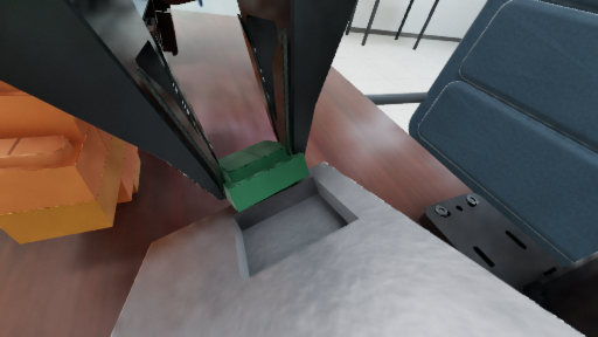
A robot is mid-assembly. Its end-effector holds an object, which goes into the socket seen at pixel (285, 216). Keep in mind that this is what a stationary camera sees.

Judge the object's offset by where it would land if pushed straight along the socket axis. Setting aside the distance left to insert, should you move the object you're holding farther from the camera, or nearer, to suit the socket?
Nearer
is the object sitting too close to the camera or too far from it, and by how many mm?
too far from the camera, 26.6 mm
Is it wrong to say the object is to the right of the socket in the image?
Yes
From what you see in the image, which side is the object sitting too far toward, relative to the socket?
The left
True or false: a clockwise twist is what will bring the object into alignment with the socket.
True
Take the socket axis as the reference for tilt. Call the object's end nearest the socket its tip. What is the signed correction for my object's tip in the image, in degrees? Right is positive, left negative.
3°
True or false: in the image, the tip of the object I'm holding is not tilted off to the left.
False
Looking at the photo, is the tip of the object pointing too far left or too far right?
It's pointing too far left.
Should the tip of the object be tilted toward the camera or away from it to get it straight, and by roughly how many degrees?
Away from the camera, 2°
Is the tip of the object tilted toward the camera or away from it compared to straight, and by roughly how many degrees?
Toward the camera, 2°
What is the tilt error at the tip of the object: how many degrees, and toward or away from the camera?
2° toward the camera
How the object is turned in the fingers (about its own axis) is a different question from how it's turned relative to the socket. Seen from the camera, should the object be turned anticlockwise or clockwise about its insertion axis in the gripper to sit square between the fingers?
Clockwise
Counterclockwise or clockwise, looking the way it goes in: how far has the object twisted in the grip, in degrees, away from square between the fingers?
counterclockwise, 12 degrees
